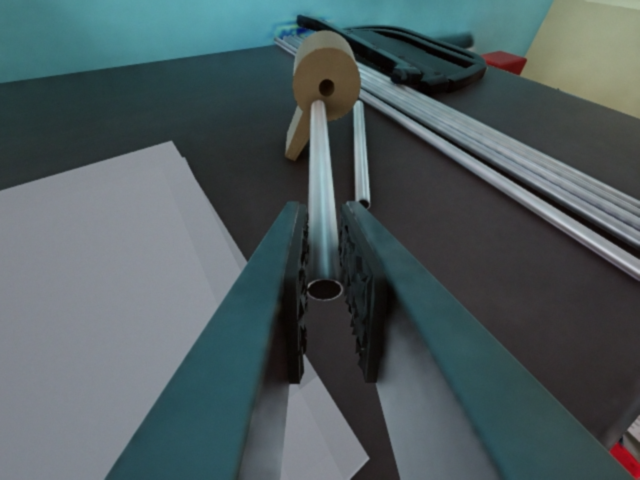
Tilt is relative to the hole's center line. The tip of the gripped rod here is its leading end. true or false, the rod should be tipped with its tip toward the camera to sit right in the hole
true

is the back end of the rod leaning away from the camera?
no

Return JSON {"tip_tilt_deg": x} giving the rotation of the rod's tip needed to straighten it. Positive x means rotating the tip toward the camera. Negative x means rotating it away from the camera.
{"tip_tilt_deg": 7}

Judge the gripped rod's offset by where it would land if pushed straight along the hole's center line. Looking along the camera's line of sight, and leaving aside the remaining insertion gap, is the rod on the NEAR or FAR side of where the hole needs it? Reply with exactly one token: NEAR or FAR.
FAR

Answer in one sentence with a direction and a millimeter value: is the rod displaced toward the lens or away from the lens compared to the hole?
It is displaced 12.3 mm away from the lens.

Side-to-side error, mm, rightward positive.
-8.0 mm

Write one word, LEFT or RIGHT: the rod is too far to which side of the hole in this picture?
LEFT

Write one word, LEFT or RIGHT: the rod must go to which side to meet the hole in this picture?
RIGHT
